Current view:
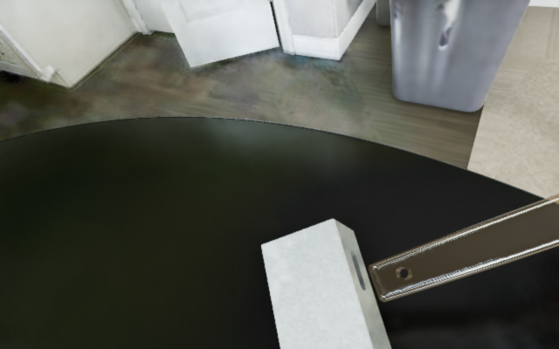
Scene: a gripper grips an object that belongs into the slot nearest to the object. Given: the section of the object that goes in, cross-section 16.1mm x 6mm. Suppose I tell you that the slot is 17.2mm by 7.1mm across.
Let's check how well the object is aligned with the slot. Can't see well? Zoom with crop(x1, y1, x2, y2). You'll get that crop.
crop(320, 159, 510, 349)
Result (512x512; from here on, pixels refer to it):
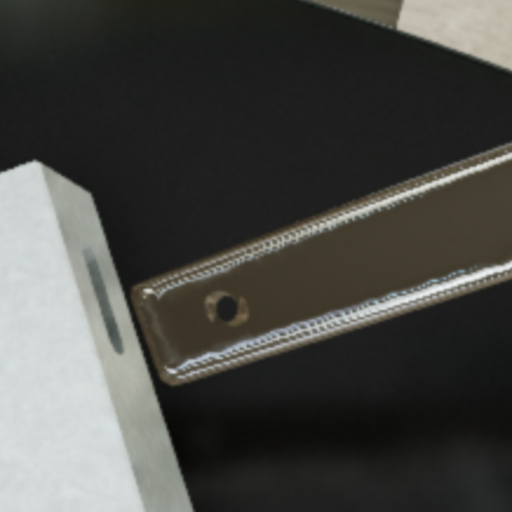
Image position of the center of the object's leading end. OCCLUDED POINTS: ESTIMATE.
x=146, y=337
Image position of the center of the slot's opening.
x=102, y=296
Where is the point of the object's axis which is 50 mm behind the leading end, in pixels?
x=482, y=216
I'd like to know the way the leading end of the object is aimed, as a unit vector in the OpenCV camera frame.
[-0.78, 0.46, 0.43]
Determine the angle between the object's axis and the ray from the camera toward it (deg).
71 degrees
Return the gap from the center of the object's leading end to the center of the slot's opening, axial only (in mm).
1.9 mm
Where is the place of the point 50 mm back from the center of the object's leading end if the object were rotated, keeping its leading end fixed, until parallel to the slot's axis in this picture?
x=491, y=239
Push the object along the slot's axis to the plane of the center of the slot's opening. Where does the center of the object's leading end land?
x=135, y=340
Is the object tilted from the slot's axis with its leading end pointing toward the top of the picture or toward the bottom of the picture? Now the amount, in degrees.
Down, 4 degrees
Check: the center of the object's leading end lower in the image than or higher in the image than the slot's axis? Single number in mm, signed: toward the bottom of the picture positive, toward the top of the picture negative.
+7.4
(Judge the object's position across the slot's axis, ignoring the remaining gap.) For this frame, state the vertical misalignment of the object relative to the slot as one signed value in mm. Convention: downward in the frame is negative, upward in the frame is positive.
-7.4 mm
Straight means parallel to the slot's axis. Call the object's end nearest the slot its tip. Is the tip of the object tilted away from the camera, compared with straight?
Yes
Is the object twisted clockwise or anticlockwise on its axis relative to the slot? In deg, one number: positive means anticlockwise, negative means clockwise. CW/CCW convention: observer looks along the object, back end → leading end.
-1
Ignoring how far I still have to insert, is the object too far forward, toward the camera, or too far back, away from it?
It's too far back.
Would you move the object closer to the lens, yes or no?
Yes
